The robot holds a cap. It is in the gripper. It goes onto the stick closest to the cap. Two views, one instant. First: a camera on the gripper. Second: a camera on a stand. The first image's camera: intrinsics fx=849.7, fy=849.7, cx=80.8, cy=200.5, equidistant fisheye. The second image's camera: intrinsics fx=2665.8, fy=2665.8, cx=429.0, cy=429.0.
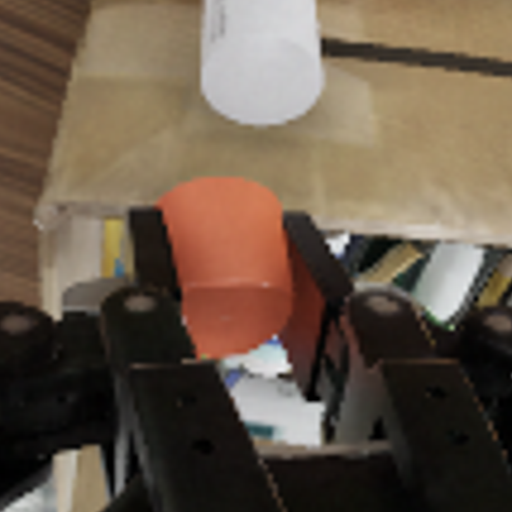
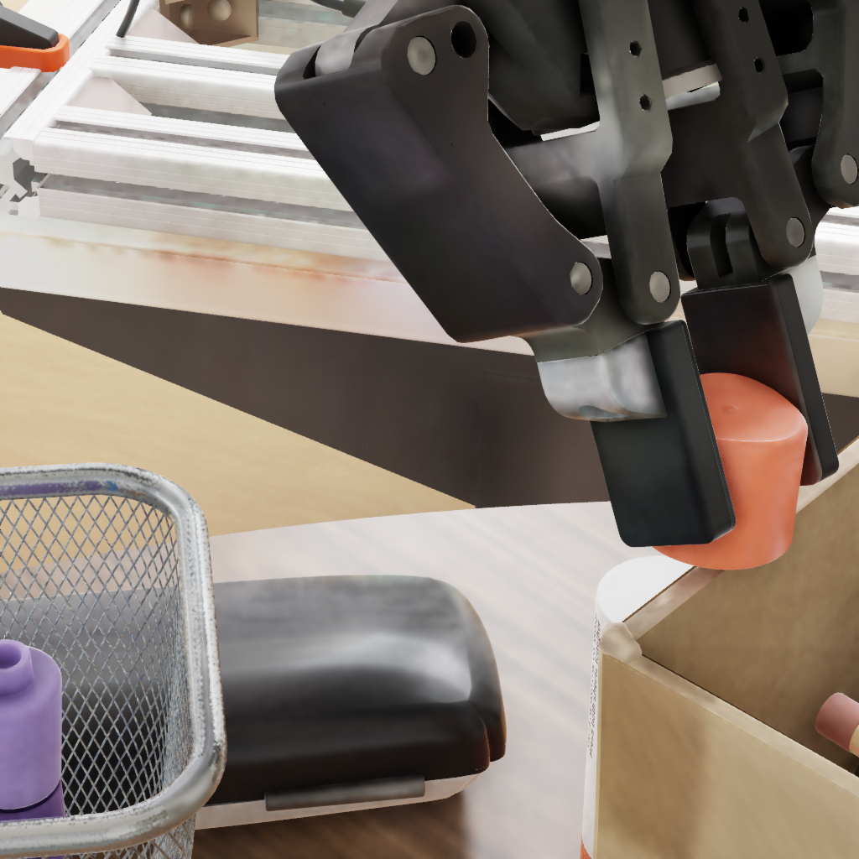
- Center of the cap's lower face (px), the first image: (216, 221)
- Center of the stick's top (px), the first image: (261, 82)
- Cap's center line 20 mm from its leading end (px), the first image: (222, 303)
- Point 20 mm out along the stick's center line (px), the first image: (263, 150)
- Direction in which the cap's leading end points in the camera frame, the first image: [0.03, -0.76, 0.65]
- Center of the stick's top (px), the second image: (665, 597)
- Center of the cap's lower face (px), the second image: (713, 528)
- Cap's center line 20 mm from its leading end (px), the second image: (726, 430)
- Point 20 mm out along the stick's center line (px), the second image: (672, 511)
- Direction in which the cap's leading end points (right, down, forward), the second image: [-0.06, 0.87, 0.49]
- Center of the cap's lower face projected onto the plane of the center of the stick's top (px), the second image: (703, 648)
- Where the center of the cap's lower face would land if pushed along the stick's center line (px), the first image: (219, 125)

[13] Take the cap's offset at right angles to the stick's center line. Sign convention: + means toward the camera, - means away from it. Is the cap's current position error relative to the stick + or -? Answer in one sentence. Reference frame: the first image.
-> The error is -.

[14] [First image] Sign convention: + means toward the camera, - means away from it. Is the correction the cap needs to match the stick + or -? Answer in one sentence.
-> The correction is +.

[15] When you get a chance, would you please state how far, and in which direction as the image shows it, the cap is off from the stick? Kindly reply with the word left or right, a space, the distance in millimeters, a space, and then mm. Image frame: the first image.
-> left 9.3 mm
